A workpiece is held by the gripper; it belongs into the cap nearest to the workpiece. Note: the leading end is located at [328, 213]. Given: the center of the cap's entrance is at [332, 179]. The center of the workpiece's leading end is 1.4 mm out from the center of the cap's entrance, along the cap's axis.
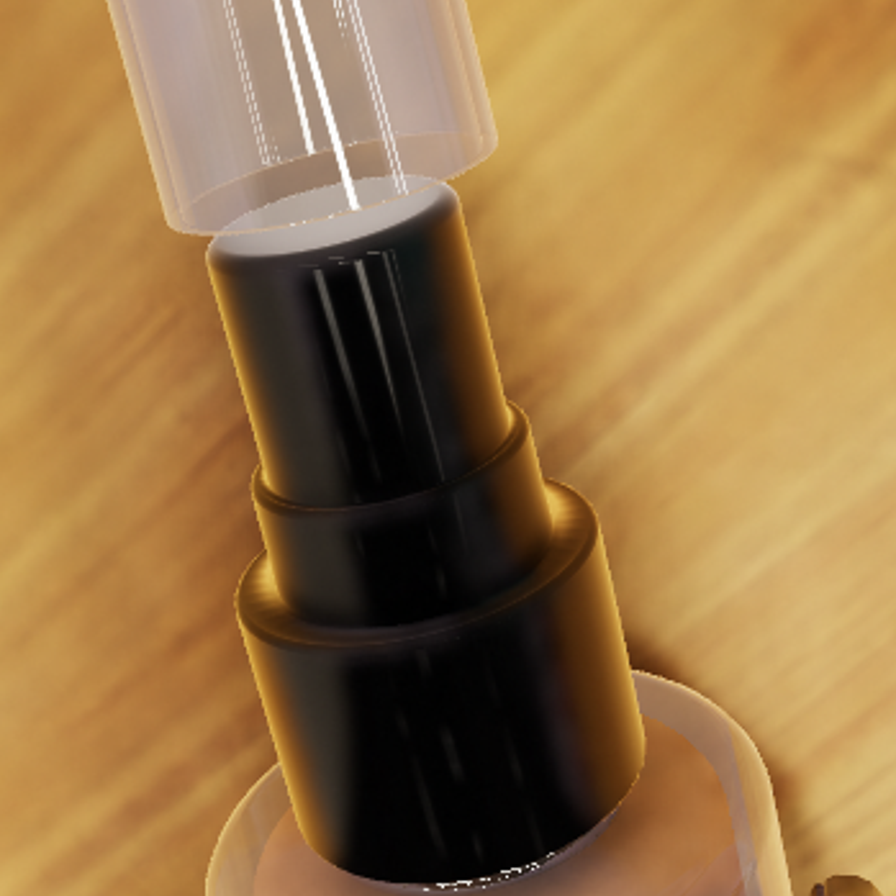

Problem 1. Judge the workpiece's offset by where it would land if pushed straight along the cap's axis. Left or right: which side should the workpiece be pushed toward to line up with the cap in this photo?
right
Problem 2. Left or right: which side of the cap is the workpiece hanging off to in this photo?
left
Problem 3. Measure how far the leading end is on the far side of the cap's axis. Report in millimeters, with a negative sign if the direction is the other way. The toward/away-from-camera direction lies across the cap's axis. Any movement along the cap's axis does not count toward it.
-2
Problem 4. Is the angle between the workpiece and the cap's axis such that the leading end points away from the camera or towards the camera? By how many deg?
Towards, 2 degrees
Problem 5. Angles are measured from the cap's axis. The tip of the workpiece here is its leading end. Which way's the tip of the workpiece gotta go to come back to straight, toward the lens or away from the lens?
Away
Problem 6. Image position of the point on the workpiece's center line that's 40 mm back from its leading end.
[478, 805]
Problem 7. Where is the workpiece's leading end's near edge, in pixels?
[337, 248]
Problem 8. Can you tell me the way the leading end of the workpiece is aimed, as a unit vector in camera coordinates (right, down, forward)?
[-0.22, -0.92, -0.33]
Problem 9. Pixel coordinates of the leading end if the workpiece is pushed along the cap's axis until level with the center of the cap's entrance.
[322, 189]
